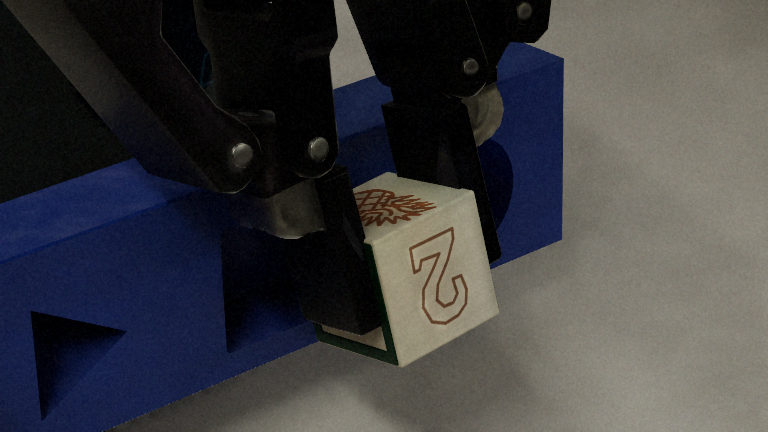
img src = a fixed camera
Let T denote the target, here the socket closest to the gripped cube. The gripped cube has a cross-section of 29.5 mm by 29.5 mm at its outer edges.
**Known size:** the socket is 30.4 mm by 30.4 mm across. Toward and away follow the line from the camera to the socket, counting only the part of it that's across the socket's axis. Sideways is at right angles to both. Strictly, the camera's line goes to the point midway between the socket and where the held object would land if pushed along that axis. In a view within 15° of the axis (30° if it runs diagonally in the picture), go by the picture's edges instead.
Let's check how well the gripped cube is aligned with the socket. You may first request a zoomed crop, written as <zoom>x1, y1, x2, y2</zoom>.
<zoom>110, 32, 510, 432</zoom>
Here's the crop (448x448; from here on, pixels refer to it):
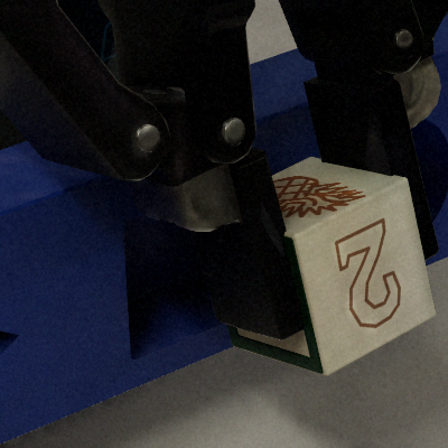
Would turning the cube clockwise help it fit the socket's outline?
Yes.
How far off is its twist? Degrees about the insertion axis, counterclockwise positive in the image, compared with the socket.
+5
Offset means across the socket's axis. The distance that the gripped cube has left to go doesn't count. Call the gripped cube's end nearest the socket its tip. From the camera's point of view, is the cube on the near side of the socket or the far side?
The far side.
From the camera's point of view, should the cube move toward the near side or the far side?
Toward the near side.
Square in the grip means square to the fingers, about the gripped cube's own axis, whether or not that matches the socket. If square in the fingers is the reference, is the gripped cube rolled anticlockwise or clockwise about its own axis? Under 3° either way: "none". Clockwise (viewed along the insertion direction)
none
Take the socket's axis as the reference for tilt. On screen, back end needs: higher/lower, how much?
Lower, 8°
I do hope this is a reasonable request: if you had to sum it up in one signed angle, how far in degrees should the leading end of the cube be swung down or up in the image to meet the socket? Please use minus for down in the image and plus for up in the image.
+8°
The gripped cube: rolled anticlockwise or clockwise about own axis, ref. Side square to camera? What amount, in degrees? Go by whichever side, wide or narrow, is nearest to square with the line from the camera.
35° anticlockwise
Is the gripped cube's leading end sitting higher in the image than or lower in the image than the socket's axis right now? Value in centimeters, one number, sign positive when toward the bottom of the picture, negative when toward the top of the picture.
-1.08
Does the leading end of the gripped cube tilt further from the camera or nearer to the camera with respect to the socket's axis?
further
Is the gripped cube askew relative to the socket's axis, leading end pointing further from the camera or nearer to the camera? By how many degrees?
7° further
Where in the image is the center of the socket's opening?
(188, 268)
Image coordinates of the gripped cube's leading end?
(271, 250)
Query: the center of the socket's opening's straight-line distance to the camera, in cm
53.5 cm
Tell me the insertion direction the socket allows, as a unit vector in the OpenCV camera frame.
[-0.64, -0.32, 0.70]
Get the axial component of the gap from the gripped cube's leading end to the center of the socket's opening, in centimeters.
1.08
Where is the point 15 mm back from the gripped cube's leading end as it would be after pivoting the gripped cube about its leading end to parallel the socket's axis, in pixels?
(320, 276)
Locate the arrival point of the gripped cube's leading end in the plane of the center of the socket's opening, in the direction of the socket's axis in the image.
(237, 233)
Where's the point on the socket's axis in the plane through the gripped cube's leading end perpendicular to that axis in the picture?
(222, 287)
